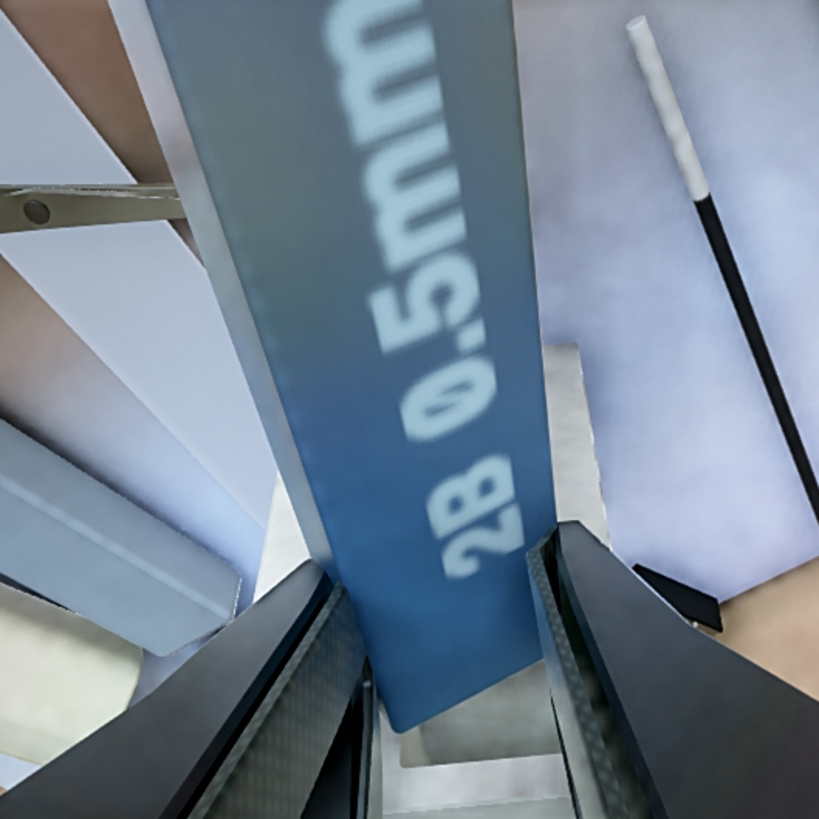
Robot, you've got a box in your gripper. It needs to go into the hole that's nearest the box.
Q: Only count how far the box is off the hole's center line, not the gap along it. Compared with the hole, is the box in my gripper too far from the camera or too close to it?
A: It's too close to the camera.
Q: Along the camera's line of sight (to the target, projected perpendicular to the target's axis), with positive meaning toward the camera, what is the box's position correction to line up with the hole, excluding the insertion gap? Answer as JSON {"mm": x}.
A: {"mm": -0.9}
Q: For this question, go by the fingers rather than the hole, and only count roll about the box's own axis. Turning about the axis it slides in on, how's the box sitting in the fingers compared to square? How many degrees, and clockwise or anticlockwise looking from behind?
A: 27 degrees anticlockwise
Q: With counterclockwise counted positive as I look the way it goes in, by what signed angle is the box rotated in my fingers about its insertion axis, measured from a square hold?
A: 27°
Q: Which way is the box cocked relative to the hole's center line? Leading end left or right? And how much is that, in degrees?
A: 0°
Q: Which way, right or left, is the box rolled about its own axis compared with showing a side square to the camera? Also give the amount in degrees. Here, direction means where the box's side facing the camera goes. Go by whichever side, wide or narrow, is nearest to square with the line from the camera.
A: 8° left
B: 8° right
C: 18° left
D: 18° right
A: D
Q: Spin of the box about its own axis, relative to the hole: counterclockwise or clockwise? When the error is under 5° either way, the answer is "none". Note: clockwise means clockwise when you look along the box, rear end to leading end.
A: counterclockwise
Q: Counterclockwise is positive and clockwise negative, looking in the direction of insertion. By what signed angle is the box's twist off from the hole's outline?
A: +28°
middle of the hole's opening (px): (490, 712)
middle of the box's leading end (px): (457, 653)
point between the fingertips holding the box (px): (461, 602)
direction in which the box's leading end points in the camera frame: [0.10, 0.67, 0.73]
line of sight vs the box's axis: 40°
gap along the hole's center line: 14.2 mm
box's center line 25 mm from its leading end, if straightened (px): (420, 497)
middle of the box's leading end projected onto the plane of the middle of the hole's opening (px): (473, 721)
